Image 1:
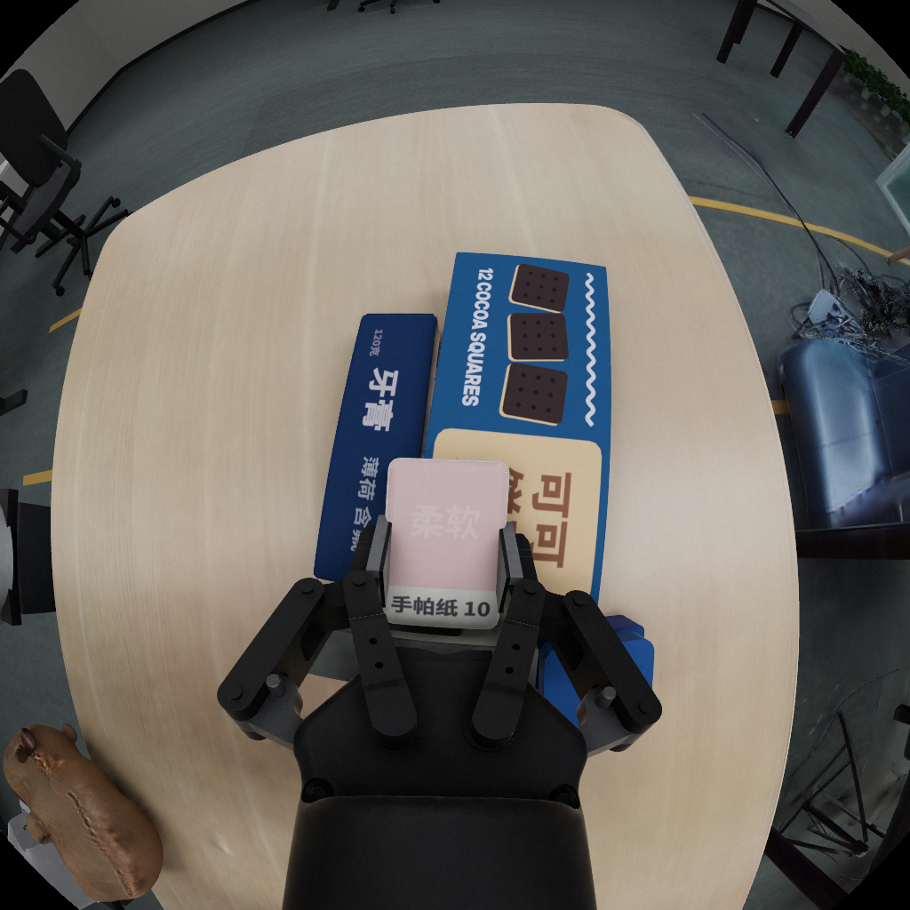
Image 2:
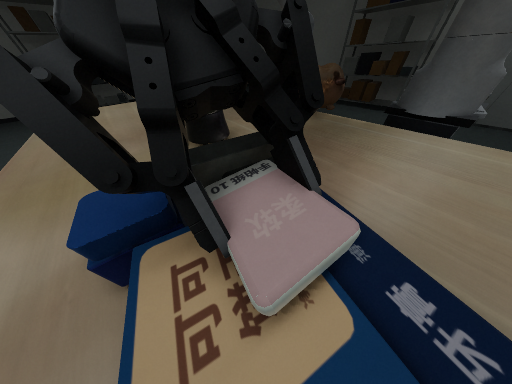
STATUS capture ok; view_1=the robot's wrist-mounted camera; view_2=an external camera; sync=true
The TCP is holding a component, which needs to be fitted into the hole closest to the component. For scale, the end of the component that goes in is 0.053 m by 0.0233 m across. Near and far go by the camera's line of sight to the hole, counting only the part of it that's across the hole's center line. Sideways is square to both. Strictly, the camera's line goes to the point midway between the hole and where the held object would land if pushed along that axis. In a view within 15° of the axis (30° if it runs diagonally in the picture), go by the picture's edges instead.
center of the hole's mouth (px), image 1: x=406, y=625
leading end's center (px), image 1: x=438, y=623
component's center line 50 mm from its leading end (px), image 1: x=446, y=517
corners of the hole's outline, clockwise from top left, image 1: x=343, y=623, x=359, y=613, x=465, y=624, x=462, y=637
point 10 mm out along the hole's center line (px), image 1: x=407, y=605
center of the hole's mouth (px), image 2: x=255, y=175
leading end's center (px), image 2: x=239, y=182
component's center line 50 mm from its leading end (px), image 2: x=279, y=232
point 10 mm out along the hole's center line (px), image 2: x=262, y=182
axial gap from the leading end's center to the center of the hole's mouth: 2.8 mm
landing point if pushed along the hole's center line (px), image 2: x=237, y=180
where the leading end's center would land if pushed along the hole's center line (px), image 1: x=438, y=629

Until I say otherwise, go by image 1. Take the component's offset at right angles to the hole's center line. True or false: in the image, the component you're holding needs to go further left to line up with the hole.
True

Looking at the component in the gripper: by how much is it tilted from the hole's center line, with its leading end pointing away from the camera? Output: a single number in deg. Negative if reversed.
-1

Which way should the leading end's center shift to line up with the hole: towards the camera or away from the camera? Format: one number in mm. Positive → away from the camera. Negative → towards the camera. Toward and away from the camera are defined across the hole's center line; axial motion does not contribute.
4.5

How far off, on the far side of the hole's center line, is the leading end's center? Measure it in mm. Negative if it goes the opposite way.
-4.5

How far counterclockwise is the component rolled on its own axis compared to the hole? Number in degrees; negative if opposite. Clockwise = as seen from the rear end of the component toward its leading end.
7

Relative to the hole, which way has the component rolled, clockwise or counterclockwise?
counterclockwise
